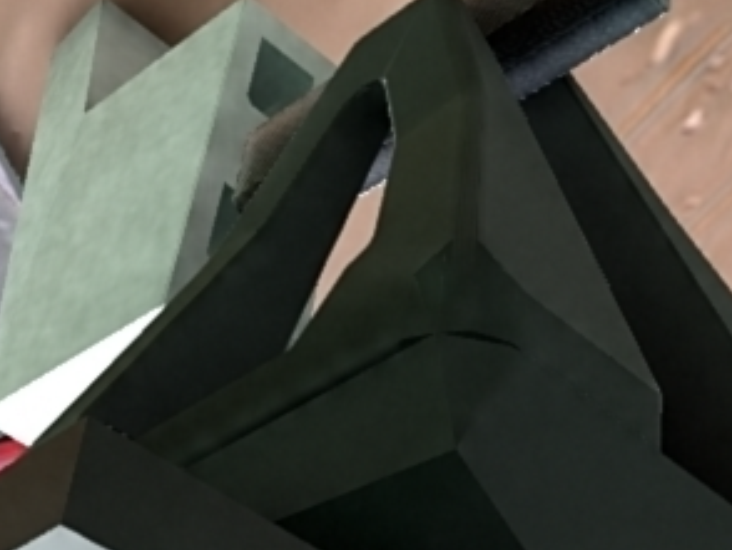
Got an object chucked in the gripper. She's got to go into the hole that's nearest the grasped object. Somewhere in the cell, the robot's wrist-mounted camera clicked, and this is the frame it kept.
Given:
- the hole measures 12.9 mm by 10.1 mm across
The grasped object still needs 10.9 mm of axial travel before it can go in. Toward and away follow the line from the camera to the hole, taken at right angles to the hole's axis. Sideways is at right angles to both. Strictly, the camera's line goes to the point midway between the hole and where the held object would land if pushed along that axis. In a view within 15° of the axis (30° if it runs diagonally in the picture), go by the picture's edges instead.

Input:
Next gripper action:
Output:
Move the object 0.39 cm toward the bottom of the picture and 0.40 cm away from the viewer. Then guide it straight in.
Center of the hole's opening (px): (244,240)
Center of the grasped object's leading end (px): (267,189)
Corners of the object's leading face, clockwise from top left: (247,133), (303,173), (288,246), (230,206)
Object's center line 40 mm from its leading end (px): (515,37)
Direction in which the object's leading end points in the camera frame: [-0.70, 0.40, 0.59]
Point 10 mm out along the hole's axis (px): (297,208)
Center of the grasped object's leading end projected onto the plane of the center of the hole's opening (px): (210,225)
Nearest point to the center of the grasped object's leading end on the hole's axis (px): (302,205)
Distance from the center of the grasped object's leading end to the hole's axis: 0.56 cm
